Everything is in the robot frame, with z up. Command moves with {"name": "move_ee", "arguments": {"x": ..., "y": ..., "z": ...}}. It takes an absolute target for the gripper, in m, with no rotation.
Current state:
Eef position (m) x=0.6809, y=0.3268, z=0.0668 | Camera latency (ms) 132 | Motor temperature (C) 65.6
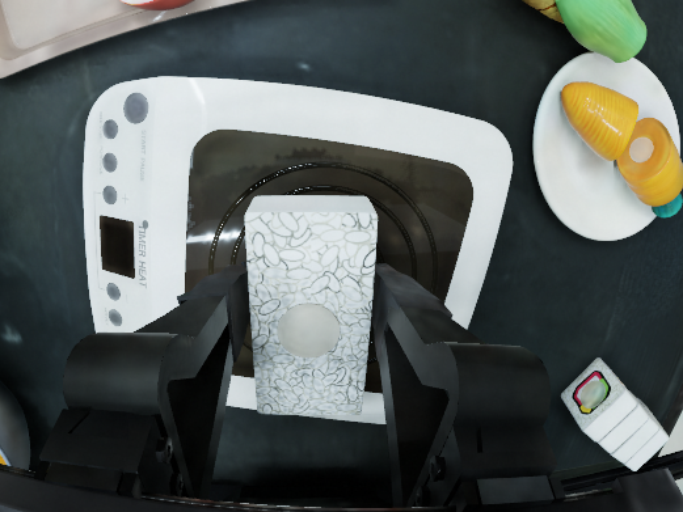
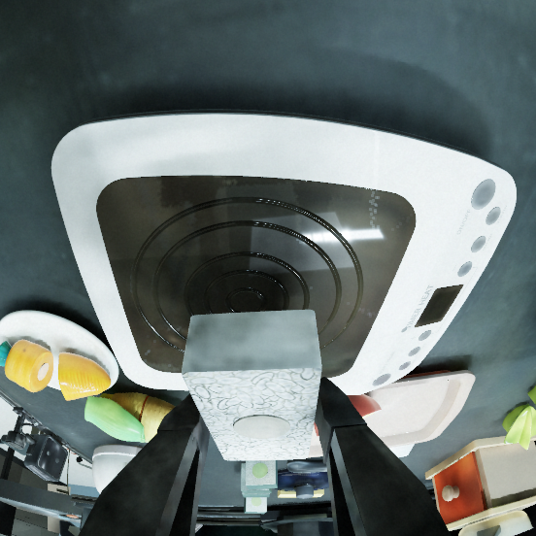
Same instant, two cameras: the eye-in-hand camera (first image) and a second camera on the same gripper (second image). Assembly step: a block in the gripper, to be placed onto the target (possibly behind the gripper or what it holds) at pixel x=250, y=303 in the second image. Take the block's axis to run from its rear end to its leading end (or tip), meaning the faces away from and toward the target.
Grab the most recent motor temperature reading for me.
65.6 C
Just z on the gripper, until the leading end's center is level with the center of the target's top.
{"name": "move_ee", "arguments": {"x": 0.6809, "y": 0.3268, "z": 0.0352}}
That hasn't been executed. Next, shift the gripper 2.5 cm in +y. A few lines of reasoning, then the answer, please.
Now at x=0.6809, y=0.3268, z=0.0668
Move by x=0.0000, y=0.0250, z=0.0000
x: 0.6809 + 0.0000 = 0.6809
y: 0.3268 + 0.0250 = 0.3518
z: 0.0668 + 0.0000 = 0.0668
Answer: {"name": "move_ee", "arguments": {"x": 0.6809, "y": 0.3518, "z": 0.0668}}
